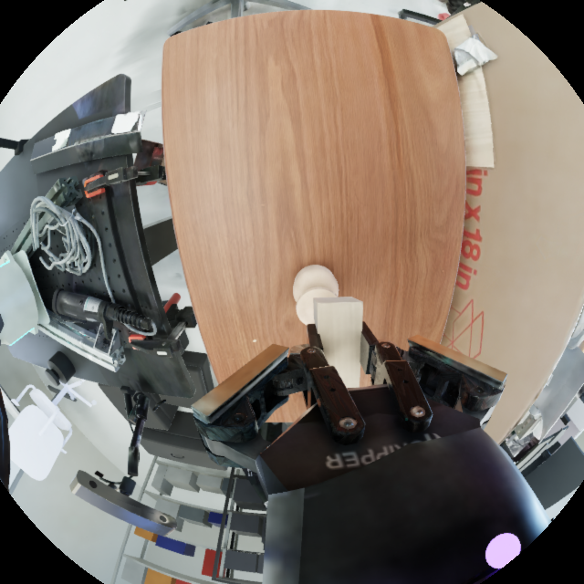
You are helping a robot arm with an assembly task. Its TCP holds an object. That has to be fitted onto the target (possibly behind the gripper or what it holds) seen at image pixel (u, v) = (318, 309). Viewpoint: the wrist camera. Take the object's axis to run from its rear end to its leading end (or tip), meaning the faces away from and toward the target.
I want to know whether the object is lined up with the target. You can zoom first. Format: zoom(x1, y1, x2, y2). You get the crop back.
zoom(260, 270, 420, 430)
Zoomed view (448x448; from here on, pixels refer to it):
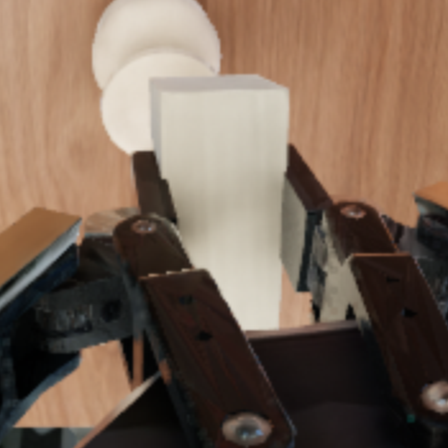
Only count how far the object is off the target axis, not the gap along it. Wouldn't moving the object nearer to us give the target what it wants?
Yes
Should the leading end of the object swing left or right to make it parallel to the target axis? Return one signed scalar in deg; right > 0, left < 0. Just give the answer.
+4.6
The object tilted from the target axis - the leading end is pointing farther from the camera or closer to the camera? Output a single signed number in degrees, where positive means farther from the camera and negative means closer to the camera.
+18.7
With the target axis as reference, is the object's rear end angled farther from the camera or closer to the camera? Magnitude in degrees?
Closer, 18.7°
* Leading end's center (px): (204, 186)
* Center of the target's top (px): (164, 110)
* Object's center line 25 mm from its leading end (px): (220, 216)
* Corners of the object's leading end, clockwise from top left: (149, 77), (258, 73), (252, 284), (151, 290)
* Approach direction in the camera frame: [0.03, -0.42, 0.91]
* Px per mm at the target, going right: 3.1
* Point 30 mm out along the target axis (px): (171, 162)
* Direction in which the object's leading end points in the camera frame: [0.01, -0.10, 0.99]
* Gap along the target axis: 0.0405 m
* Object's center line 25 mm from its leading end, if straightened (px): (216, 246)
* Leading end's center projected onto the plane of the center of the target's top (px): (189, 113)
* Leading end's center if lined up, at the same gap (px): (174, 183)
